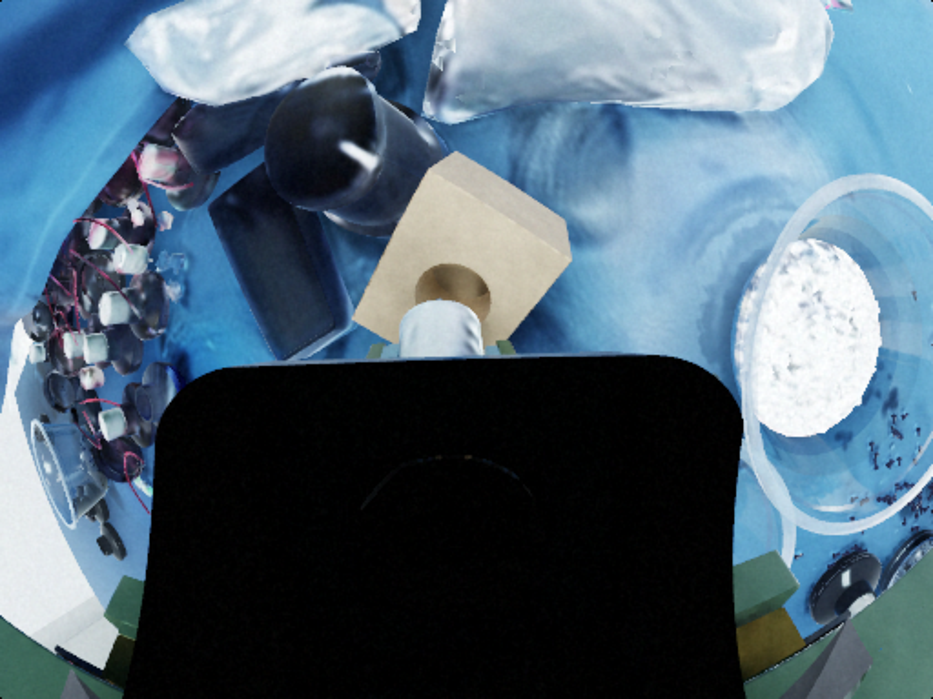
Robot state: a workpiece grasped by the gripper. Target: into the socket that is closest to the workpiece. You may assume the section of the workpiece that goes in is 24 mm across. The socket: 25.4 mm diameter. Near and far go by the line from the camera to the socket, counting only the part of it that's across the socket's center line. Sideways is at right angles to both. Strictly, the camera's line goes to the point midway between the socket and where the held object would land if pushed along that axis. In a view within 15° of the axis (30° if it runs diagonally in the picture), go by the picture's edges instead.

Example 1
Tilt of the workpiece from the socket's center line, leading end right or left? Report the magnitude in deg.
left, 17.2 degrees
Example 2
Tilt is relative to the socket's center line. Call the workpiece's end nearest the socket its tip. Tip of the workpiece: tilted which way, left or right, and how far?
17.2° to the left
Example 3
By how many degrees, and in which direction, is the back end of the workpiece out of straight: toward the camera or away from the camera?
6.0°, away from the camera
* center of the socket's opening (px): (452, 299)
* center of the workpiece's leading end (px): (439, 300)
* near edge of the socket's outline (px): (467, 267)
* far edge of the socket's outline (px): (438, 328)
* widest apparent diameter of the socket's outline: 78 px
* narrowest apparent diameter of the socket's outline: 67 px
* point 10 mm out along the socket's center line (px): (445, 314)
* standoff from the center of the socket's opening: 1.5 mm
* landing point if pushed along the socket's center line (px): (440, 297)
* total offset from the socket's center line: 4.0 mm
